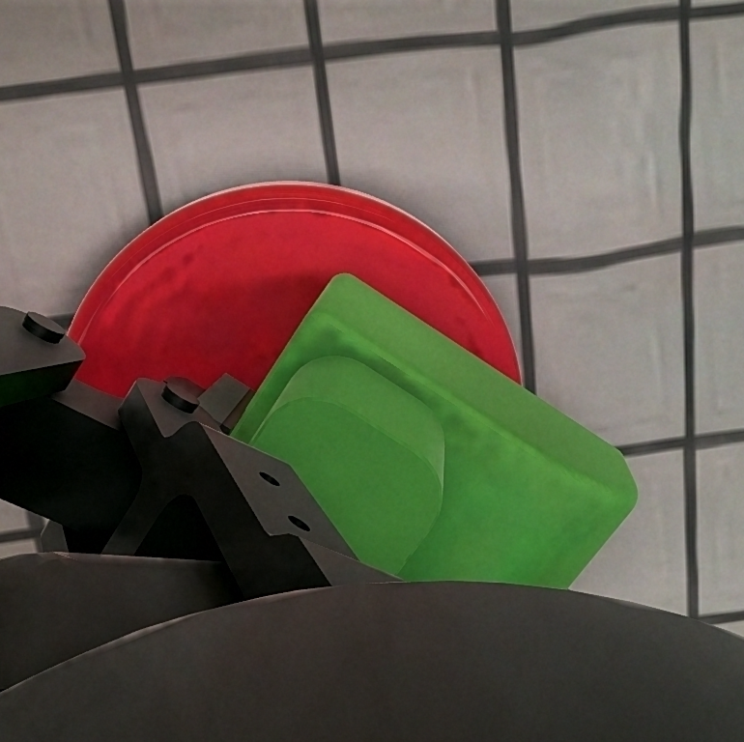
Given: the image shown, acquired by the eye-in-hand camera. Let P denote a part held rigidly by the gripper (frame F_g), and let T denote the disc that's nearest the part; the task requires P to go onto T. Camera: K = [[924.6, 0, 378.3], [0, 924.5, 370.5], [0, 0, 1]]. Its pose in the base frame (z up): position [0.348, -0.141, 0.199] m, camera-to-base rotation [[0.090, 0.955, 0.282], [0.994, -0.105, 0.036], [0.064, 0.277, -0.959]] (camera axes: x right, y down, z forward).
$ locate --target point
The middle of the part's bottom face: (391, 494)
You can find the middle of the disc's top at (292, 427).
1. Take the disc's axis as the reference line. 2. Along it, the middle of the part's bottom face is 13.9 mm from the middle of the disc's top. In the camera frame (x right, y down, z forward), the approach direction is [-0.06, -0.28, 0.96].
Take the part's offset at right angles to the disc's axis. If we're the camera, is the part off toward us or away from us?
away from us
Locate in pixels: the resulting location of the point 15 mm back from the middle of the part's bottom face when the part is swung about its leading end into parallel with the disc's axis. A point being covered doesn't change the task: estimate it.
(397, 528)
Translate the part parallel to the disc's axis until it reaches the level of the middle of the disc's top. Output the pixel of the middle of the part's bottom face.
(386, 467)
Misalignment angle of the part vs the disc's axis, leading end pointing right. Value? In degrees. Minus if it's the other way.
8
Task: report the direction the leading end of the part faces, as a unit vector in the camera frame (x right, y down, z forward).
[0.08, -0.28, 0.96]
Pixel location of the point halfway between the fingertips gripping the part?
(379, 536)
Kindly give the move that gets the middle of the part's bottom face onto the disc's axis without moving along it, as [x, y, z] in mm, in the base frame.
[-11.0, -18.4, 0.0]
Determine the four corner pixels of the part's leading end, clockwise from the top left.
(340, 265), (628, 455), (436, 695), (169, 530)
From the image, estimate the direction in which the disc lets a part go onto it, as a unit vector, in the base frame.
[0.00, 0.00, -1.00]
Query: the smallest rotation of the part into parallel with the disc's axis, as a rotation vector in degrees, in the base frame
[-8, 1, 0]
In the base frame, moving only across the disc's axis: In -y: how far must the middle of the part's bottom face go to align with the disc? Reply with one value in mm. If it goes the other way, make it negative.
18
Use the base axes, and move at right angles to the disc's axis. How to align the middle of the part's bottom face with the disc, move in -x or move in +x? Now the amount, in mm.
11 mm -x
